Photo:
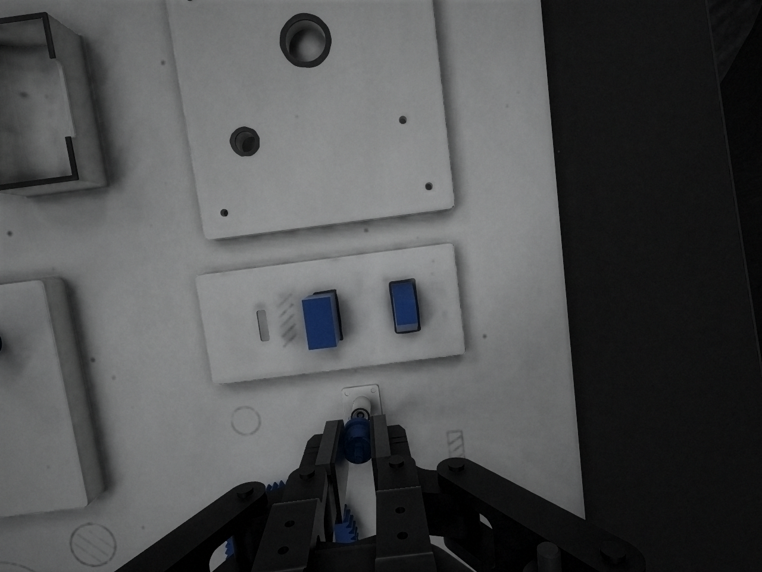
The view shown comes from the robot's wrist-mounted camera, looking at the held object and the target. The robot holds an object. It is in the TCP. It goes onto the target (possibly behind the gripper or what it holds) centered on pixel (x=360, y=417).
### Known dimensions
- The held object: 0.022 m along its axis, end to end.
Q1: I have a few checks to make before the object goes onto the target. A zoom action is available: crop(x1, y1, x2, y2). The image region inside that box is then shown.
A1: crop(300, 390, 400, 490)
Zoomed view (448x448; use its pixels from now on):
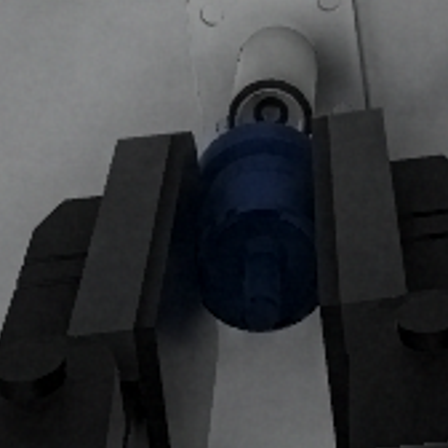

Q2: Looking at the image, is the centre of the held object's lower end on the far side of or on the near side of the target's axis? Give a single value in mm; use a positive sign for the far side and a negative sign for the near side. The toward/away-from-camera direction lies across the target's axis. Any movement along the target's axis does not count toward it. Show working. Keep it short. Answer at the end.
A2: Leading end at (263,185), target at (270,122)
Gap along the axis ≈ 4.2 mm
Pushed straight on, it lands at (265,166)
Its miss has a component of 44.1 px to the far side
Scale that way ≈ 9.89 px/mm
Offset = 44.1 / 9.89 = 4.5 mm
Final answer: +4.5

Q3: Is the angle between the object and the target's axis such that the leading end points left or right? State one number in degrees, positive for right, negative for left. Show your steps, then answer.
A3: Leading end at (263,185)
20 mm back along its center line: (261,305)
If it were straight, that would be at (250,286)
The difference has a component of 13.5 px right
At about 11.64 px/mm, that's 13.5 / 11.64 = 1.2 mm
Its back end leans asin(1.2 / 20) = 3° that way, so its leading end points left
Final answer: -3

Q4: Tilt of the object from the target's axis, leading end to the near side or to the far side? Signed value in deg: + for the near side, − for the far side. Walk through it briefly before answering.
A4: Leading end at (263,185)
20 mm back along its center line: (261,305)
If it were straight, that would be at (250,286)
The difference has a component of 18.1 px to the far side
At about 11.21 px/mm, that's 18.1 / 11.21 = 1.6 mm
Its back end leans asin(1.6 / 20) = 5° that way, so its leading end points to the near side
Final answer: +5

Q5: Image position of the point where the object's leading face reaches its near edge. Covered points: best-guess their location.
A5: (272,119)

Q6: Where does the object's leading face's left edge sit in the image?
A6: (192,178)

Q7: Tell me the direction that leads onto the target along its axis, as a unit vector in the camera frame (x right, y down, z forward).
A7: [0.01, -0.10, 1.00]

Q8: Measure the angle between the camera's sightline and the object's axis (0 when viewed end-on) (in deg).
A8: 29 deg
